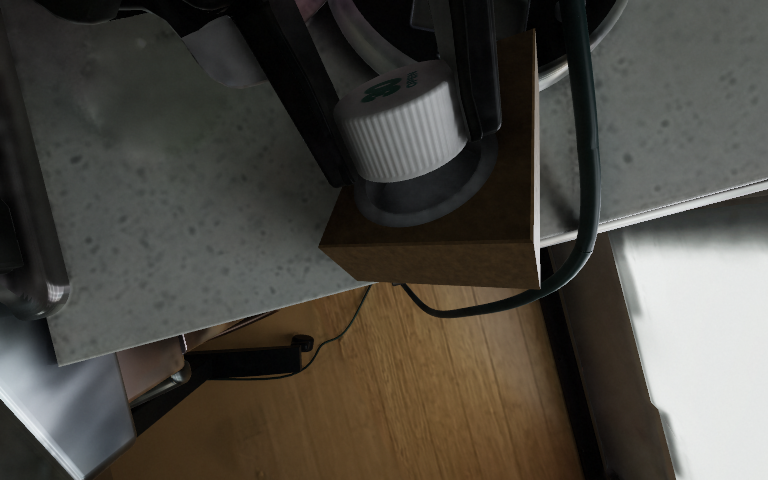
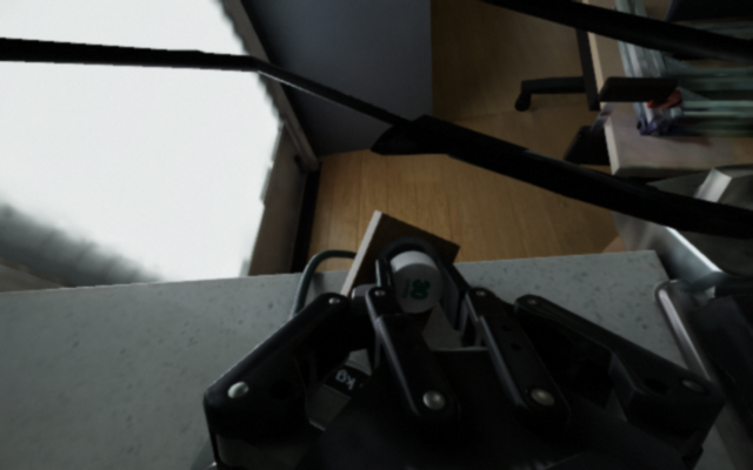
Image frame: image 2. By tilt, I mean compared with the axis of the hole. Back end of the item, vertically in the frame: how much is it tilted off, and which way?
10°, down
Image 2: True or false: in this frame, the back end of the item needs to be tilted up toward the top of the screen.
True
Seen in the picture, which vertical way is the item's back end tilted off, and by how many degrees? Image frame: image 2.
Down, 10°
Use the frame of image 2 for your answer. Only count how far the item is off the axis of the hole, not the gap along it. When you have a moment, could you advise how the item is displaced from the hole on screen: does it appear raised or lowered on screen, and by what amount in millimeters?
Lowered, 2 mm
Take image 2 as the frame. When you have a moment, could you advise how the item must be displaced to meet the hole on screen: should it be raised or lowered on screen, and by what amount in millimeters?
Raised, 2 mm
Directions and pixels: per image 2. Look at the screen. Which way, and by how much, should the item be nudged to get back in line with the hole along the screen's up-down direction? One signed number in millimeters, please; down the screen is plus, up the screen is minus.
-2 mm
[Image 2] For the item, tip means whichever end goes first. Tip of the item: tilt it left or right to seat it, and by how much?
Left by 8°
